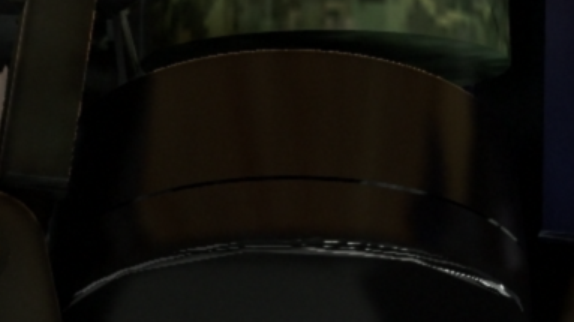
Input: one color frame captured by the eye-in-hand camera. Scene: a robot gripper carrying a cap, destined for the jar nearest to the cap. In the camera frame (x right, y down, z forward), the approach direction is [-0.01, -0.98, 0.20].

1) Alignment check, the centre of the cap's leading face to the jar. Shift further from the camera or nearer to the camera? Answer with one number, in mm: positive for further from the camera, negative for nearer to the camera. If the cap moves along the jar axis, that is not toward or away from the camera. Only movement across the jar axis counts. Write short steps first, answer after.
Leading end at (290, 174), jar at (326, 69)
Gap along the axis ≈ 11.7 mm
Pushed straight on, it lands at (290, 70)
Its miss has a component of 1.0 px further from the camera
Scale that way ≈ 1.61 px/mm
Offset = 1.0 / 1.61 = 0.6 mm
Answer: -0.6

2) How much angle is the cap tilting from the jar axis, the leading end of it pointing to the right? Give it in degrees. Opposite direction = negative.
0

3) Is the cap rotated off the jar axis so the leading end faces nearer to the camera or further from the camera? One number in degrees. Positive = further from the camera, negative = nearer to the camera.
+23

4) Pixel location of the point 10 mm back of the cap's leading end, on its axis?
(289, 257)

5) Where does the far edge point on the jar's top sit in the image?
(323, 98)

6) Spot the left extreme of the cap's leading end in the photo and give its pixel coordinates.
(64, 176)

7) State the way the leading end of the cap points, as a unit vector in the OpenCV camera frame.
[-0.03, -0.83, 0.56]

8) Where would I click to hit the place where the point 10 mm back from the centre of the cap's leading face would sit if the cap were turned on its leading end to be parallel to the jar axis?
(289, 265)

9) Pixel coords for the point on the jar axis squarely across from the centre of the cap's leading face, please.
(326, 173)

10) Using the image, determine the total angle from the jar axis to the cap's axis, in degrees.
23°
